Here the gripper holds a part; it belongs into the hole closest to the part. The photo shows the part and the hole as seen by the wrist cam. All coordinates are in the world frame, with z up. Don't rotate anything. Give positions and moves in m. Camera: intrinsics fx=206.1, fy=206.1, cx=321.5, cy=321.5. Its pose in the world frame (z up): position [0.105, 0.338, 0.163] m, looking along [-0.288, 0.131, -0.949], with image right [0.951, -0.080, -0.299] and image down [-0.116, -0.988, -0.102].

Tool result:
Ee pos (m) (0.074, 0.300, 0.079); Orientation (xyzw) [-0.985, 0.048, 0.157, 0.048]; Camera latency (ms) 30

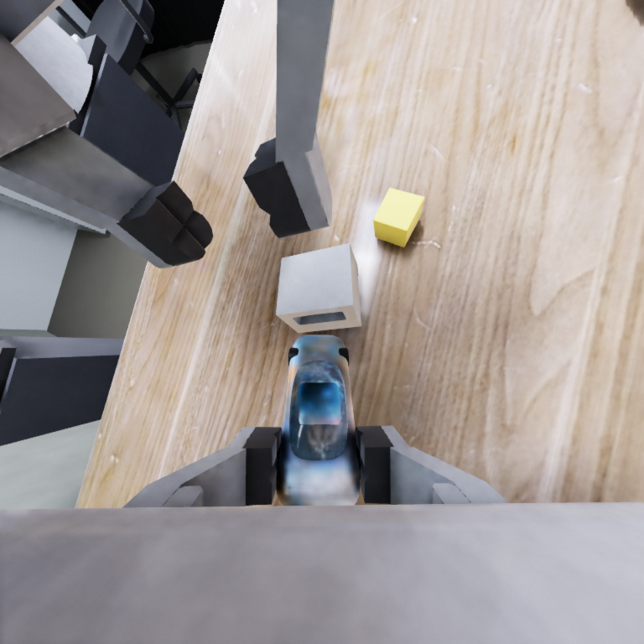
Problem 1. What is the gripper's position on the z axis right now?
0.079 m
